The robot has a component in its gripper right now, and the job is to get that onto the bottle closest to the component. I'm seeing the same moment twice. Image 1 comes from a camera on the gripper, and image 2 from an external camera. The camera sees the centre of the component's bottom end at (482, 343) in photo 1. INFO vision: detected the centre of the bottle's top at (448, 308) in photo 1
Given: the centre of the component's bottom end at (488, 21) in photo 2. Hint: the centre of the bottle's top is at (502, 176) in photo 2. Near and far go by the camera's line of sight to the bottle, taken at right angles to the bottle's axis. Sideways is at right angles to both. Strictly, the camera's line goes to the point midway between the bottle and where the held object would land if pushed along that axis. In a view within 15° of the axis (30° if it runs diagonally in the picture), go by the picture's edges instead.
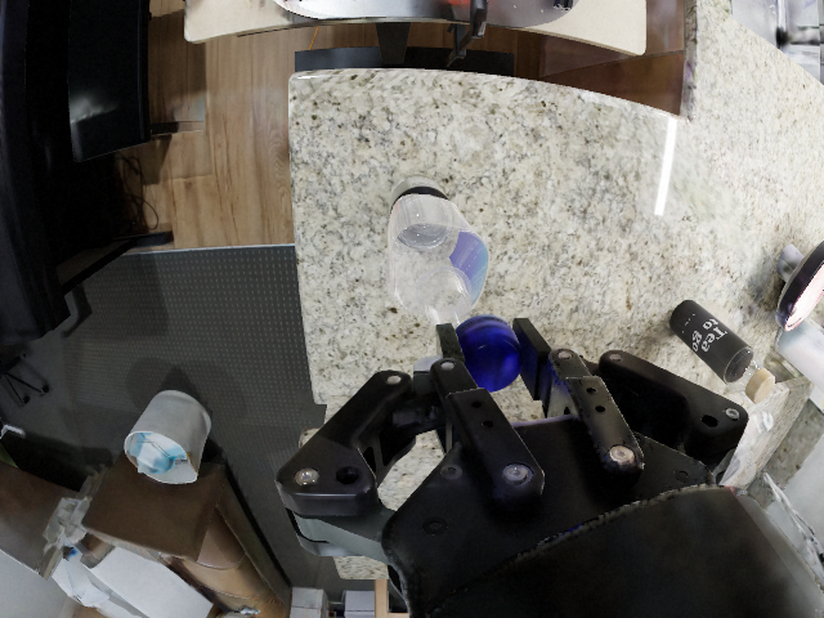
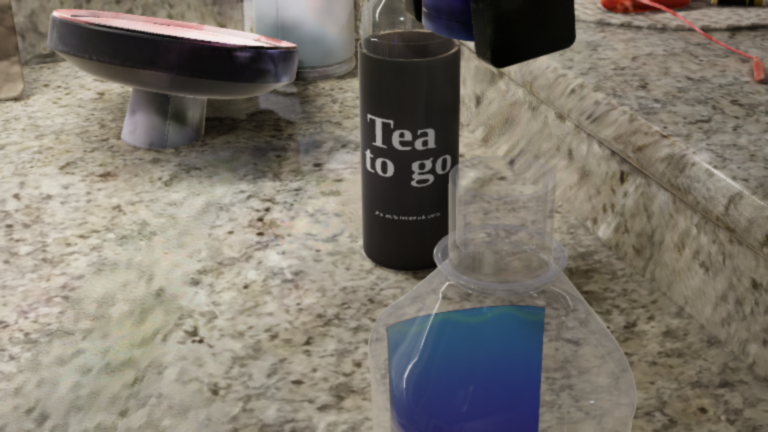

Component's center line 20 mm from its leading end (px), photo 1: (491, 369)
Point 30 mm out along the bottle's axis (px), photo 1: (457, 338)
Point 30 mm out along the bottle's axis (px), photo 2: (507, 53)
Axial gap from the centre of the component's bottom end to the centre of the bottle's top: 34 mm
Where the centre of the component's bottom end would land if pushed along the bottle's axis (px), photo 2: (484, 159)
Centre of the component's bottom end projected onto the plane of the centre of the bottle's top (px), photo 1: (468, 308)

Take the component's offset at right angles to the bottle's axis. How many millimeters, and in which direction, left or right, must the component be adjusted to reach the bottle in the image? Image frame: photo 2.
4 mm, right

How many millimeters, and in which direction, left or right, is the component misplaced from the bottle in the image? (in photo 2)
4 mm, left

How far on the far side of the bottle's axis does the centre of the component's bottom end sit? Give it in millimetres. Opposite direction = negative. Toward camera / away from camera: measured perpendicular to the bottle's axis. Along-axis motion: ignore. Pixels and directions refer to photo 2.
10

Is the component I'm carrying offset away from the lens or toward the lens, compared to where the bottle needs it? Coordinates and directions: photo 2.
It's offset away from the lens.
